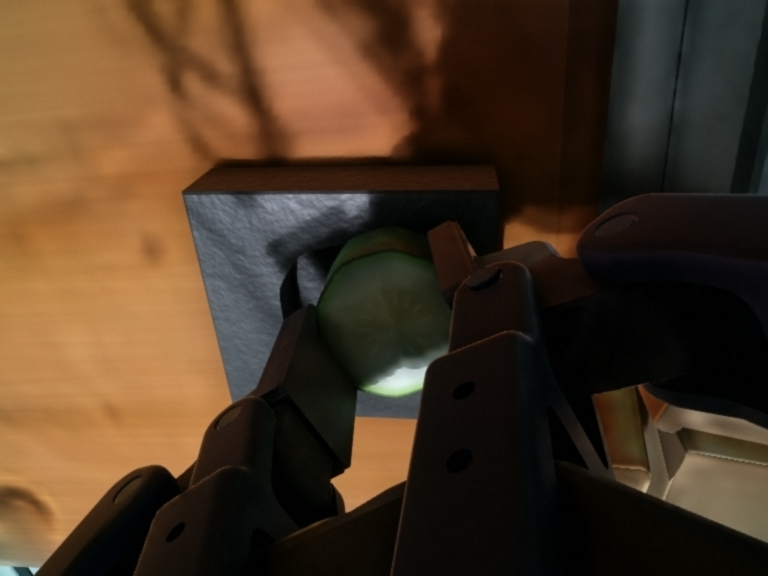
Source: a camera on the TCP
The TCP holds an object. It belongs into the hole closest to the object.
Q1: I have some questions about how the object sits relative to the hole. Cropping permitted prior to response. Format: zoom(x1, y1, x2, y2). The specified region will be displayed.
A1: zoom(230, 40, 640, 450)
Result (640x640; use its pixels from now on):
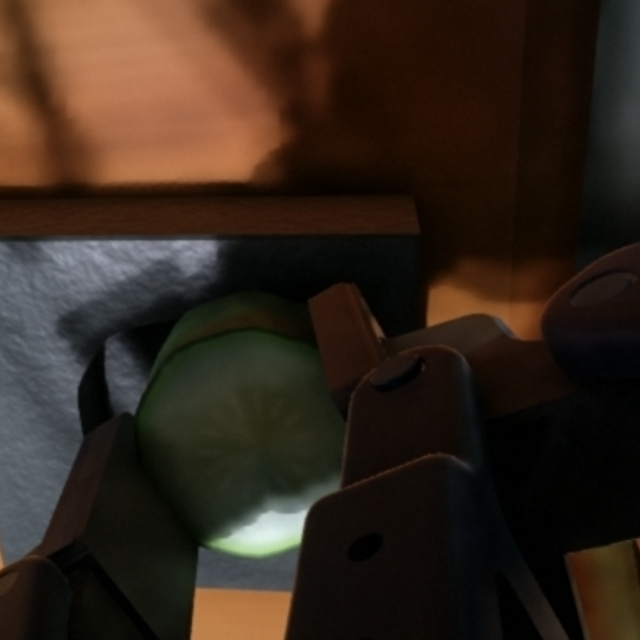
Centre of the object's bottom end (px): (257,397)
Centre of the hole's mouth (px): (185,422)
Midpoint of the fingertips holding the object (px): (252,409)
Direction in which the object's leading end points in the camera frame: [0.03, -0.35, 0.94]
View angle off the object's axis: 21 degrees
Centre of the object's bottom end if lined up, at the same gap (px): (179,443)
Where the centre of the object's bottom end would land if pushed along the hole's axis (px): (261,377)
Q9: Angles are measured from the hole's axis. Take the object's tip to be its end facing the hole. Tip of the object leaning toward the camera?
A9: No
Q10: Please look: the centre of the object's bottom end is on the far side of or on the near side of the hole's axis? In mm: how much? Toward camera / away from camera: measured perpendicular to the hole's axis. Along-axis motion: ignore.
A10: Near side, 12.7 mm
